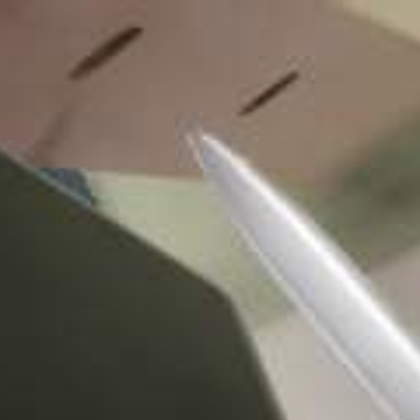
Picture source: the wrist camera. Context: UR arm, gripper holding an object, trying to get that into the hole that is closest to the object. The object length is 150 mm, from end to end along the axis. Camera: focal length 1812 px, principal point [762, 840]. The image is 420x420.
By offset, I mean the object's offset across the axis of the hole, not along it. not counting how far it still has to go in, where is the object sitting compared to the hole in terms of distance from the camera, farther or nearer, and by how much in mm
nearer, 2.6 mm
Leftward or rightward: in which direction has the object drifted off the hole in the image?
Rightward
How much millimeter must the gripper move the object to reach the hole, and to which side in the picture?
2.1 mm to the left
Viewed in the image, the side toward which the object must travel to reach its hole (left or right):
Left
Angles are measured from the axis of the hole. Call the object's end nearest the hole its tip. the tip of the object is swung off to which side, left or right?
left
